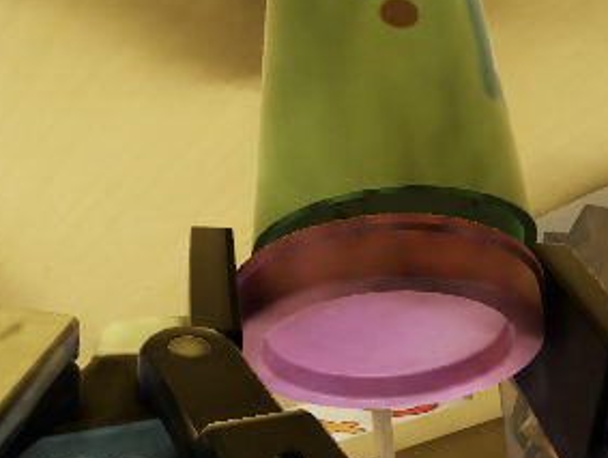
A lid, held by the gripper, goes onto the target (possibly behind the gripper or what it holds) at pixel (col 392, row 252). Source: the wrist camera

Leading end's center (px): (381, 297)
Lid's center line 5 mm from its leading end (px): (383, 326)
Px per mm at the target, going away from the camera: 2.6
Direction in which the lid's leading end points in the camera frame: [0.00, -0.87, 0.50]
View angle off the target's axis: 66°
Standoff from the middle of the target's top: 8 mm
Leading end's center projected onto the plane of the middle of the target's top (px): (378, 253)

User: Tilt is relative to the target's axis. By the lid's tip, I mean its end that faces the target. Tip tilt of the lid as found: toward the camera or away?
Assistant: As found, the tip is tilted 6° away from the camera.

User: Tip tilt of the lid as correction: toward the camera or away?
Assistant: As correction, the tip should be tilted 6° toward the camera.
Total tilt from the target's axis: 6°
